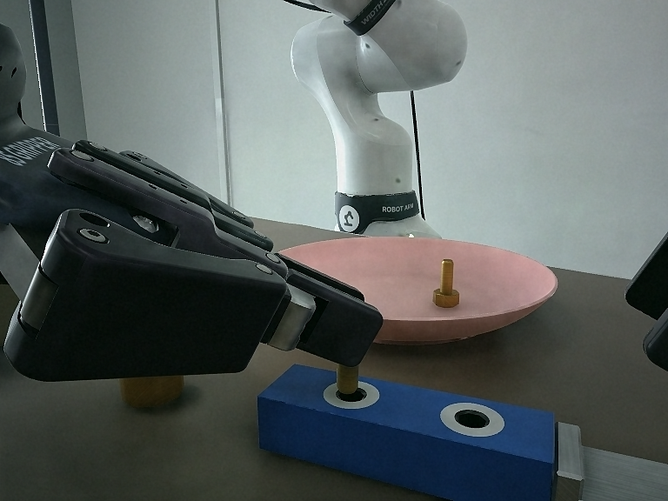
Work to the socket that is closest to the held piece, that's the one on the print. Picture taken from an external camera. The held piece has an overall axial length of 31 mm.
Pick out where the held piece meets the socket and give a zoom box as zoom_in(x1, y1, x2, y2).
zoom_in(310, 360, 410, 460)
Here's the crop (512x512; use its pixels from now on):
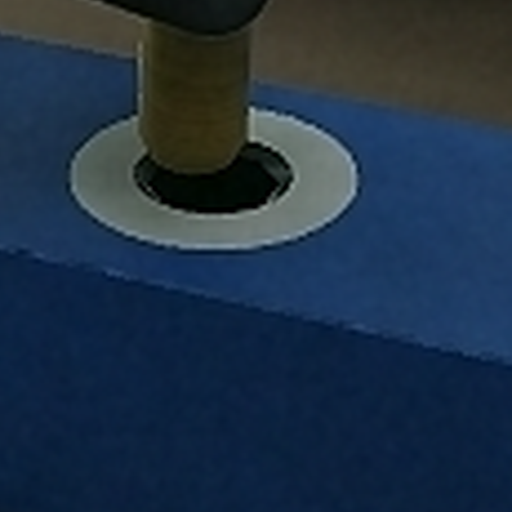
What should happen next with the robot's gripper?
Tilt the held piece's upper end 2° left and 4° away from the camera, pivoting on its bottom. Shift the held piece 2 mm right and 1 mm away from the camera. Then guide it straight in.
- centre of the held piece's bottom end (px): x=191, y=153
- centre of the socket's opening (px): x=213, y=173
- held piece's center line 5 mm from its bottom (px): x=194, y=92
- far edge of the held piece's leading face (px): x=191, y=125
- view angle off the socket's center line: 61°
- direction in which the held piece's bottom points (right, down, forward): [-0.03, 0.96, 0.29]
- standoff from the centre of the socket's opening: 2 mm
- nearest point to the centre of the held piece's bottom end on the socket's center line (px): x=213, y=148
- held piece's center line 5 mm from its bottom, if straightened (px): x=191, y=90
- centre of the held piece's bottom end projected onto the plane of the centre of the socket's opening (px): x=191, y=178
